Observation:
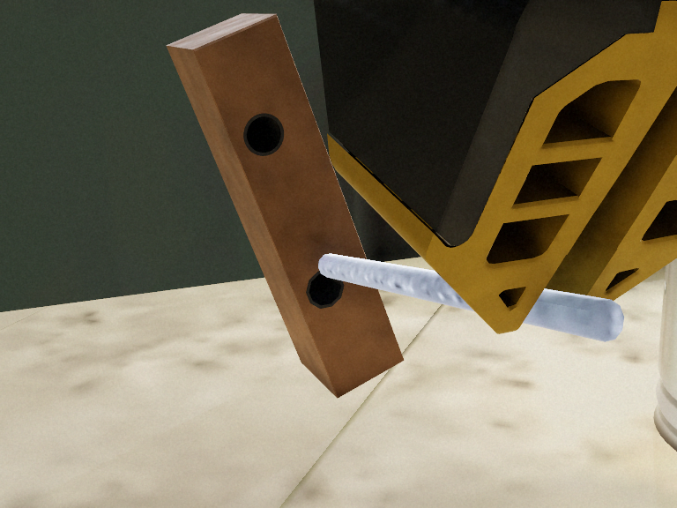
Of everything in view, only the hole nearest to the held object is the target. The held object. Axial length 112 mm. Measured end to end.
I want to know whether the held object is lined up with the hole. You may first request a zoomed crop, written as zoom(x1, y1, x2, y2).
zoom(260, 180, 420, 340)
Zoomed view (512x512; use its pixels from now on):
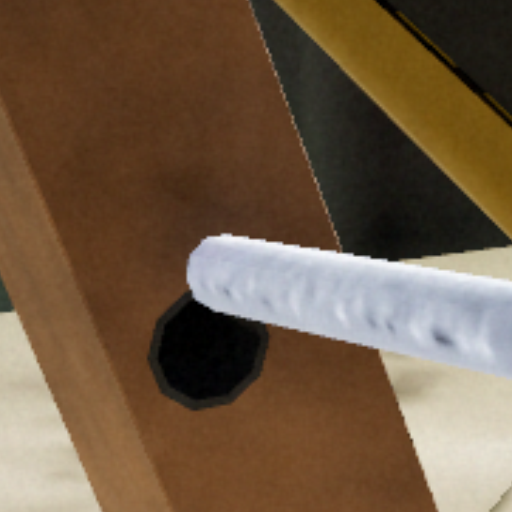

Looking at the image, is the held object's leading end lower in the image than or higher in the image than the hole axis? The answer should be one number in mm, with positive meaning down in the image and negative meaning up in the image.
-7.6

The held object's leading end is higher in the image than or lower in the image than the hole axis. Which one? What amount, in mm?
higher, 7.6 mm

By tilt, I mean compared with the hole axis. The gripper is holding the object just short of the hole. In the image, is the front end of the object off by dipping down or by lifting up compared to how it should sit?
down

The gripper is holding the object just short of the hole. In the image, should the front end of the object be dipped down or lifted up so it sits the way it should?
up

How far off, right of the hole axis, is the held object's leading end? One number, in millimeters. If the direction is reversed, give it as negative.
-0.5

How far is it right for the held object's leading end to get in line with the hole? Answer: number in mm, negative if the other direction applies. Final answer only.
+0.5

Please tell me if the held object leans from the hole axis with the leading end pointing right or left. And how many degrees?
right, 0.4 degrees

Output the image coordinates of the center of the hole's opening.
(209, 347)

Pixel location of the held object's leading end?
(218, 272)

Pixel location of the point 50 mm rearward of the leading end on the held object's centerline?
(500, 327)

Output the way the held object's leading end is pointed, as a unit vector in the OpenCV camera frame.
[-0.38, -0.06, 0.92]

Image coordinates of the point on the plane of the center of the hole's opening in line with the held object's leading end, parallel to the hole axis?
(203, 262)

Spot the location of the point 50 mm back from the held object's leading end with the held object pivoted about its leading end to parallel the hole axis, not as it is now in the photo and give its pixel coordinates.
(508, 464)

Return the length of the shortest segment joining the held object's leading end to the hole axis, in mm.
7.6 mm
